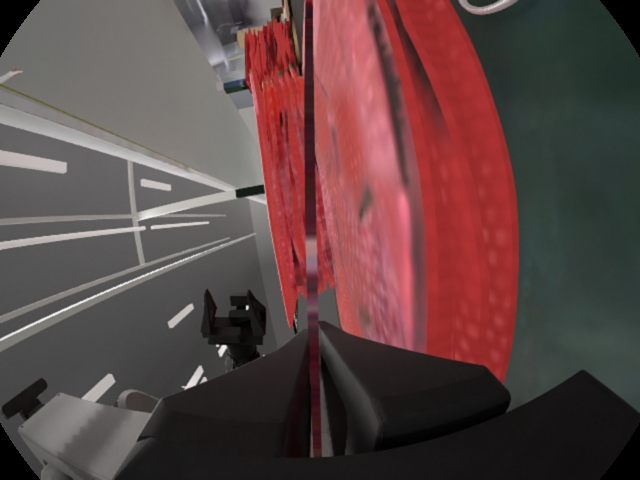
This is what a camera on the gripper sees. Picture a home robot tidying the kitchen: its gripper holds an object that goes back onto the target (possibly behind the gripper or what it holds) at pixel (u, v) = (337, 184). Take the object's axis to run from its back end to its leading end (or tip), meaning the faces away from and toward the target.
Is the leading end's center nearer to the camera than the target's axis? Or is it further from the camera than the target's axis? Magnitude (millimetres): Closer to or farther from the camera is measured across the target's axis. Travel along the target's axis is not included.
Unclear from this view: probably between 2 mm further and 16 mm further. A closer look or another angle would help.
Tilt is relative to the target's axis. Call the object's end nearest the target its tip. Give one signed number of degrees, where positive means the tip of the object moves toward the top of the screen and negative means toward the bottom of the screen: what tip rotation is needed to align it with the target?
8
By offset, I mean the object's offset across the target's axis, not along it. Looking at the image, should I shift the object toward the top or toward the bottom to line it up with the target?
Shift it toward the top of the image.
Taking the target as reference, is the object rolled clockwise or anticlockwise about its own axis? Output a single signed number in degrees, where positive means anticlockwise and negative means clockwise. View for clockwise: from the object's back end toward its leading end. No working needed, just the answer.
7
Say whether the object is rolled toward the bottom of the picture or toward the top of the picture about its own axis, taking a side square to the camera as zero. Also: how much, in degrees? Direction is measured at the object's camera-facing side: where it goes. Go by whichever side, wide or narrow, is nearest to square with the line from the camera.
2° up
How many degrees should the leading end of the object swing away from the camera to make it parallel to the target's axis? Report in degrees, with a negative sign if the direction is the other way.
1
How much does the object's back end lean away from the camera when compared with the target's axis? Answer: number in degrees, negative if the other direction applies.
1
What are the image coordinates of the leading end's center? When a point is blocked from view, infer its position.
(311, 237)
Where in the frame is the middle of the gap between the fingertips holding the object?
(313, 338)
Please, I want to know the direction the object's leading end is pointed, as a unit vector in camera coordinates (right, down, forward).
[1.00, -0.02, 0.05]
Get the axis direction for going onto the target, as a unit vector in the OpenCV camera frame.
[0.99, -0.16, 0.06]
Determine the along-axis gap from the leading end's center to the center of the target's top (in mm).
20
